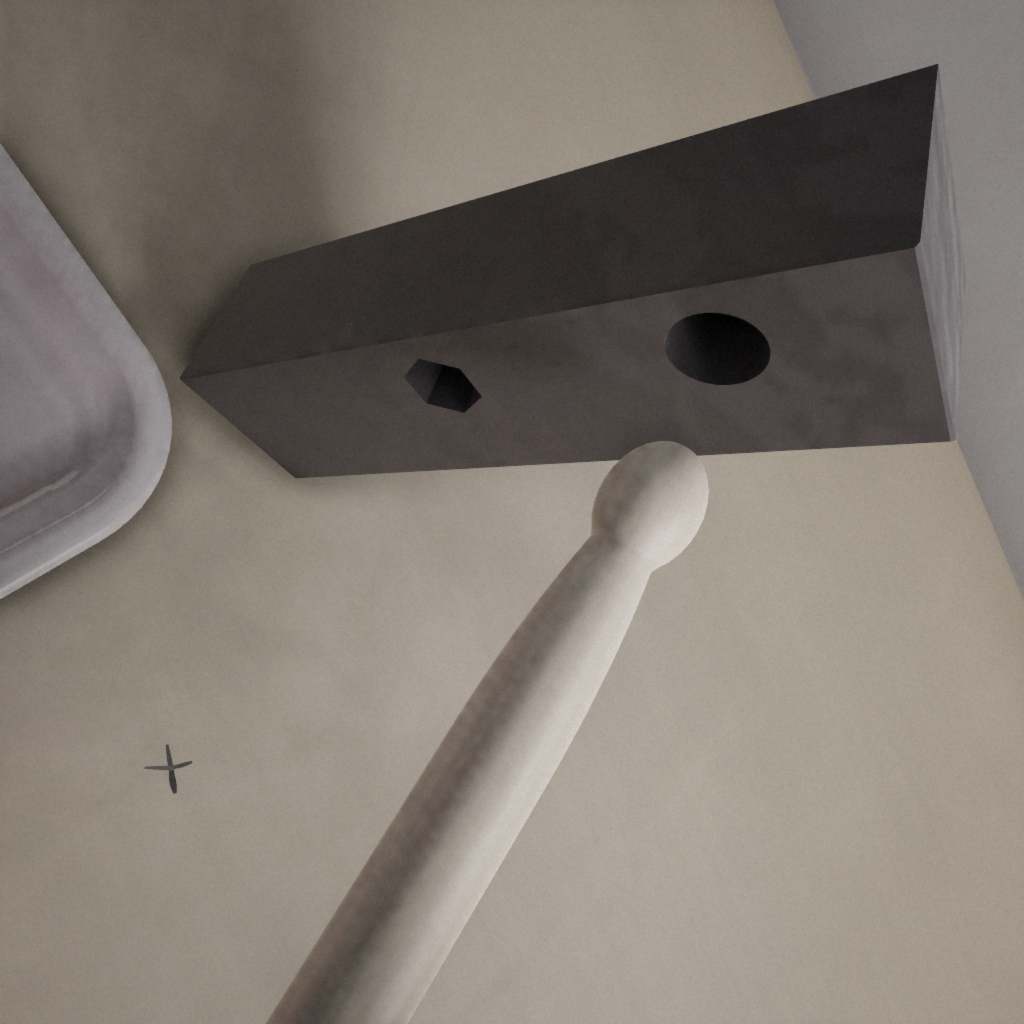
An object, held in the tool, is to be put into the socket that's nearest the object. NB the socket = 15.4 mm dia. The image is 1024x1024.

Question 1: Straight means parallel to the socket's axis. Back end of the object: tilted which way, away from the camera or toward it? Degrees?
Away from the camera, 11°

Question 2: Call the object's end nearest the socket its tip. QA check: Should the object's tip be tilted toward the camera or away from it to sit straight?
The tip should be tilted 11° away from the camera.

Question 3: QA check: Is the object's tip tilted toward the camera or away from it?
The tip is tilted 11° toward the camera.

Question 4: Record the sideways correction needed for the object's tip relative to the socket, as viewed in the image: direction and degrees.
Left, 16°

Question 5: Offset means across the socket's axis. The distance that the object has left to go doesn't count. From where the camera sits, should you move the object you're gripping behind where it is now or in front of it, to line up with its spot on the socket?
In front

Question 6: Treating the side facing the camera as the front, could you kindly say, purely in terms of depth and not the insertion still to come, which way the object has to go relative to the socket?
Toward the front

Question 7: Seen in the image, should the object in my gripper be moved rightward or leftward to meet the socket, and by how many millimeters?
Rightward, 1 mm

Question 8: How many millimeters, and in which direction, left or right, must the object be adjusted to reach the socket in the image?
1 mm, right
